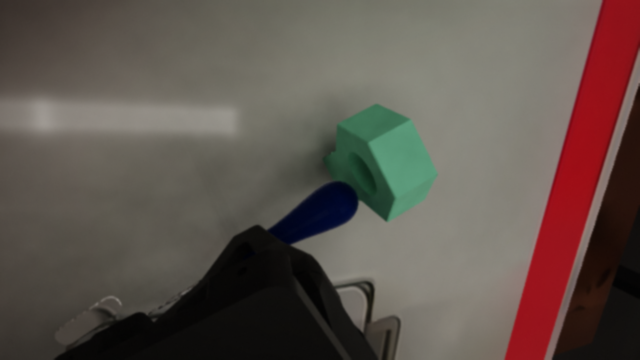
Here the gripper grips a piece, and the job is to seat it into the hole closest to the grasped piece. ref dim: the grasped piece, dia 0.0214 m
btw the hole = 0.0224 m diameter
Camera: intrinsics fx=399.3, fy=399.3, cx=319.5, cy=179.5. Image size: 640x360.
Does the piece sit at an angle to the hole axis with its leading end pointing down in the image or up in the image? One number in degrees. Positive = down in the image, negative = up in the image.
-1
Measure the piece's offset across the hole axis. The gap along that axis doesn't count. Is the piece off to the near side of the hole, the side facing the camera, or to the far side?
far
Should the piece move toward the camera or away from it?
toward
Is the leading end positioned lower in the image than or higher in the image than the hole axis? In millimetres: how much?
5 mm lower
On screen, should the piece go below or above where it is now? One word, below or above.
above
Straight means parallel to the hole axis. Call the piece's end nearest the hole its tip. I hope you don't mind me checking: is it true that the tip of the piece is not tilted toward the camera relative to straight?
No
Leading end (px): (355, 191)
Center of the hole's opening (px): (361, 174)
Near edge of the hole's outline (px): (369, 169)
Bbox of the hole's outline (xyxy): [348, 151, 376, 195]
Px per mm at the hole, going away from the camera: 0.7
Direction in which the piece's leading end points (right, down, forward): [0.86, -0.51, 0.03]
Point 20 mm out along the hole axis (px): (324, 195)
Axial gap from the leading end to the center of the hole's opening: 3 mm
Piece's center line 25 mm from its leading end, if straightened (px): (310, 216)
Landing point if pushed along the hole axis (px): (361, 187)
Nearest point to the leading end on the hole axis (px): (355, 177)
